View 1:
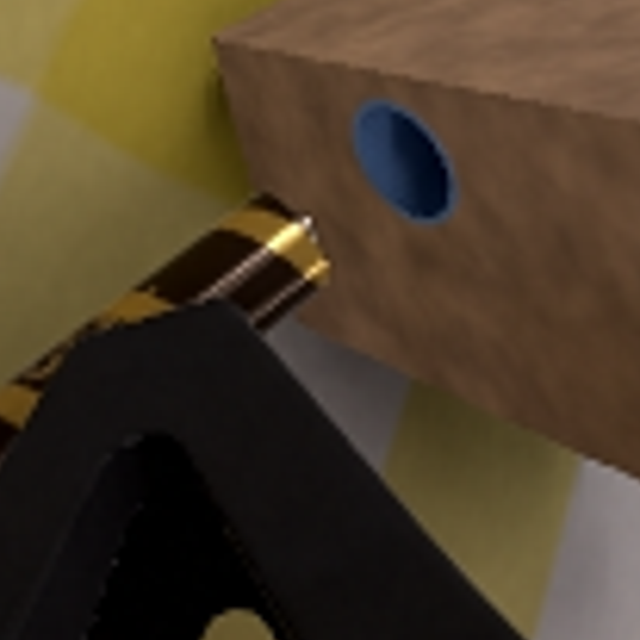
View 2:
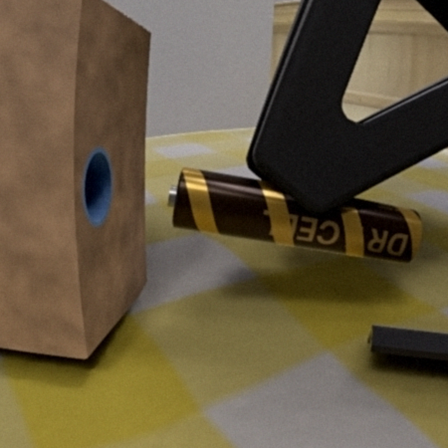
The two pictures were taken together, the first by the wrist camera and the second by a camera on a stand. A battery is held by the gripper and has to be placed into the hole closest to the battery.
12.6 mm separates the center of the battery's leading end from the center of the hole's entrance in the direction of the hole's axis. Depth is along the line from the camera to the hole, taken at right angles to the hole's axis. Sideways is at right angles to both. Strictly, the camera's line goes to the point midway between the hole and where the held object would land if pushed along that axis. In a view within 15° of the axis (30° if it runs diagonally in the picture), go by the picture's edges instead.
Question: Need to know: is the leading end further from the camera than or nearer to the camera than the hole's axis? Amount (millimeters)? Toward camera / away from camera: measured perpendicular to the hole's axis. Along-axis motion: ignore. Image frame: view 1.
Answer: Further, 2 mm
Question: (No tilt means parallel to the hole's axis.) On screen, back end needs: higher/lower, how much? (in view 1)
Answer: Higher, 3°
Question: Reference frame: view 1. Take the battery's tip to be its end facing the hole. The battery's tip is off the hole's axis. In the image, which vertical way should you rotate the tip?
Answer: Down
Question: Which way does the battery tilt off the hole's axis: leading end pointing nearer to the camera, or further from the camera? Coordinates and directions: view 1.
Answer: Nearer
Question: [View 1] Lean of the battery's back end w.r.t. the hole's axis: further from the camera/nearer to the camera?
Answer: Further
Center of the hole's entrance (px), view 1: (402, 162)
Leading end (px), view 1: (304, 227)
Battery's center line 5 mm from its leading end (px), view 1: (264, 259)
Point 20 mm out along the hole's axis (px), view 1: (253, 263)
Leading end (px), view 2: (169, 195)
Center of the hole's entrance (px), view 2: (98, 186)
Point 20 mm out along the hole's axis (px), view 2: (212, 189)
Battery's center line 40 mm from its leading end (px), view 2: (389, 233)
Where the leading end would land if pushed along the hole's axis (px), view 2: (100, 194)
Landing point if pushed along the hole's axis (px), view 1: (394, 166)
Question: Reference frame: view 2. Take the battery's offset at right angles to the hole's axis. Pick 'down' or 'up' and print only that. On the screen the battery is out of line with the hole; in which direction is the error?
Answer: down
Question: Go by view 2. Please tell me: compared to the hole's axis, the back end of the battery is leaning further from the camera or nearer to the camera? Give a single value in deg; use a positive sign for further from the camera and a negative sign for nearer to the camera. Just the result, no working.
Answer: 11
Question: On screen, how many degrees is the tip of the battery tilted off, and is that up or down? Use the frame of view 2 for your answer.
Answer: 7°, up
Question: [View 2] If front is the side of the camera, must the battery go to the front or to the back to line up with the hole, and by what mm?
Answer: To the front, 1 mm.
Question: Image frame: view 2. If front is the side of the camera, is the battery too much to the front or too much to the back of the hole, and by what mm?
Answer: Too much to the back, 1 mm.
